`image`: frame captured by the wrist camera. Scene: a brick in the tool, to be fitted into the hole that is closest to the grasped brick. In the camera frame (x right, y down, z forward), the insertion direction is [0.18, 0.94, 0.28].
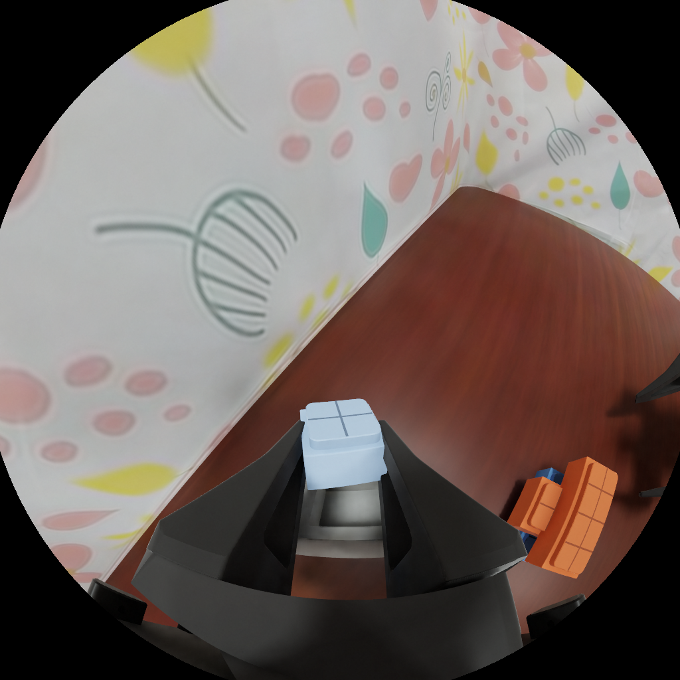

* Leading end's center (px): [340, 460]
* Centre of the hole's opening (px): [347, 498]
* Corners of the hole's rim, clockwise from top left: [320, 475], [382, 472], [382, 525], [308, 525]
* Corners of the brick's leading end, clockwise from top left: [303, 441], [366, 434], [386, 479], [307, 490]
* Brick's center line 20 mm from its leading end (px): [340, 424]
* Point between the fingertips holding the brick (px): [342, 430]
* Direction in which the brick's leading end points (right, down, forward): [0.01, 0.96, 0.28]
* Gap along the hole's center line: 20.7 mm
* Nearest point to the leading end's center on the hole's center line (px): [340, 471]
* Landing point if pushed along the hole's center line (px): [348, 488]

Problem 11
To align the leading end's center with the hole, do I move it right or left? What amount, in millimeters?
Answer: Left, 1.5 mm

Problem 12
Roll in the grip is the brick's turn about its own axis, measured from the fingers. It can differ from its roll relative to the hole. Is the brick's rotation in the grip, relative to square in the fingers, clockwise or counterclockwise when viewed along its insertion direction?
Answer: Counterclockwise

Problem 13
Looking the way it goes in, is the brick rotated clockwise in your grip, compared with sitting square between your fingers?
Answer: No

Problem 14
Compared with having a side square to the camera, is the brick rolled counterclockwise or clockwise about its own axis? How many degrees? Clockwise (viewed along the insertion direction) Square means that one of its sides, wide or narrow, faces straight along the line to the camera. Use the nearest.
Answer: Counterclockwise, 10°

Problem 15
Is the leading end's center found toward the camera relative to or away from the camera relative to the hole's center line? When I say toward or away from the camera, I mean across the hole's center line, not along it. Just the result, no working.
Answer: Away

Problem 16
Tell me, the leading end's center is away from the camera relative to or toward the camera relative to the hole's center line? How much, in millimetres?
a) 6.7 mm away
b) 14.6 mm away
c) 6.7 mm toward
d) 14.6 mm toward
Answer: a

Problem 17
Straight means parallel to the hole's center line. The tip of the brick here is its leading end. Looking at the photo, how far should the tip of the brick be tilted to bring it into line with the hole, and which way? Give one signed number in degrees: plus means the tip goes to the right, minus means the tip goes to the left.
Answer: 10°

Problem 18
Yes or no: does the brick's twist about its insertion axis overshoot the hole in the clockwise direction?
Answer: No
